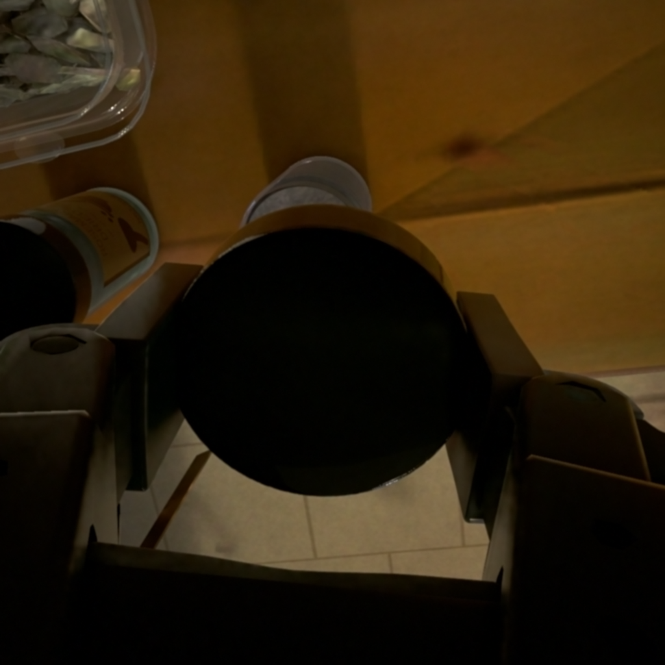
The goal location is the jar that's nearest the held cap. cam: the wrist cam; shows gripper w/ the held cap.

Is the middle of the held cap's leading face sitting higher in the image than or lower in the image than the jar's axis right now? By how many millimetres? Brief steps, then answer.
Leading end at (324, 338), jar at (303, 247)
Gap along the axis ≈ 98.8 mm
Pushed straight on, it lands at (345, 227)
Its miss has a component of 19.6 px toward the top of the picture
Scale that way ≈ 3.24 px/mm
Offset = 19.6 / 3.24 = 6.0 mm
Final answer: Higher, 6.0 mm
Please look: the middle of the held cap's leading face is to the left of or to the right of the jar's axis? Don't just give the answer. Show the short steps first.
Leading end at (324, 338), jar at (303, 247)
Gap along the axis ≈ 98.8 mm
Pushed straight on, it lands at (345, 227)
Its miss has a component of 41.8 px to the right
Scale that way ≈ 3.27 px/mm
Offset = 41.8 / 3.27 = 12.8 mm
Final answer: Right
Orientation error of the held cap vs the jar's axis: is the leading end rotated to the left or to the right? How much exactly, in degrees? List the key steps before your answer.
Leading end at (324, 338)
10 mm back along its center line: (319, 367)
If it were straight, that would be at (320, 361)
The difference has a component of 0.8 px to the left
At about 6.71 px/mm, that's 0.8 / 6.71 = 0.1 mm
Its back end leans asin(0.1 / 10) = 1° that way, so its leading end points to the right
Final answer: Right, 1 deg
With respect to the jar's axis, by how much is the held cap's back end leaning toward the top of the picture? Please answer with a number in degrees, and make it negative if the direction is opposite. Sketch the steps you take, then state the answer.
Leading end at (324, 338)
10 mm back along its center line: (319, 367)
If it were straight, that would be at (320, 361)
The difference has a component of 6.4 px toward the bottom of the picture
At about 6.24 px/mm, that's 6.4 / 6.24 = 1.0 mm
Its back end leans asin(1.0 / 10) = 6° that way, so its leading end points toward the top of the picture
Final answer: -6
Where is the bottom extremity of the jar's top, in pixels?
(304, 304)
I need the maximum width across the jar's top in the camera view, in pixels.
120 px
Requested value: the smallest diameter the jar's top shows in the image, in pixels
114 px
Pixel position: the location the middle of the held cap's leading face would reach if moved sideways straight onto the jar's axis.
(248, 371)
